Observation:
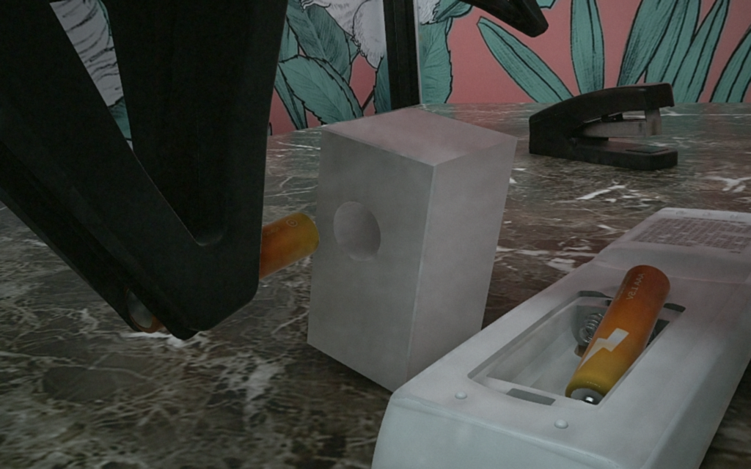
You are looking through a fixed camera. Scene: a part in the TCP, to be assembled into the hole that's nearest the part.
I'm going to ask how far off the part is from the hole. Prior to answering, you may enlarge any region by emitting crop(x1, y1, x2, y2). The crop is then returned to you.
crop(210, 140, 400, 330)
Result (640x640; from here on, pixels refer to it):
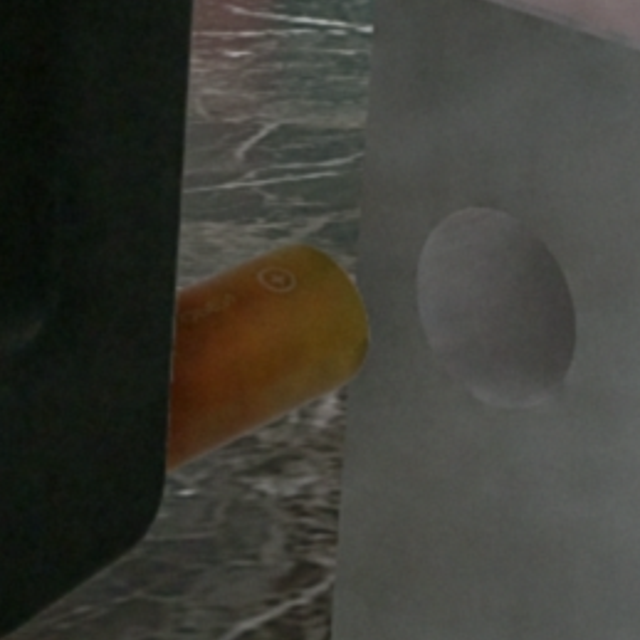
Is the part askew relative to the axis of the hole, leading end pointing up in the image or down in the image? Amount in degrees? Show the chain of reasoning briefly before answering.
Leading end at (328, 308)
10 mm back along its center line: (220, 358)
If it were straight, that would be at (218, 349)
The difference has a component of 8.6 px down in the image
At about 15.85 px/mm, that's 8.6 / 15.85 = 0.5 mm
Its back end leans asin(0.5 / 10) = 3° that way, so its leading end points up in the image
=> 3 degrees up
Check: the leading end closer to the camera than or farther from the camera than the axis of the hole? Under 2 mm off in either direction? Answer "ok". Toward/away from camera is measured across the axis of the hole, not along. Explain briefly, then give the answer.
Leading end at (328, 308), hole at (494, 309)
Gap along the axis ≈ 13.7 mm
Pushed straight in, it lands at (463, 258)
Its miss has a component of 9.8 px farther from the camera
Scale that way ≈ 10.17 px/mm
Offset = 9.8 / 10.17 = 1.0 mm
=> ok
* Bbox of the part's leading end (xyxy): [275, 237, 384, 378]
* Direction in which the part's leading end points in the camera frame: [0.61, -0.32, 0.72]
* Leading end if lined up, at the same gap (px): (360, 363)
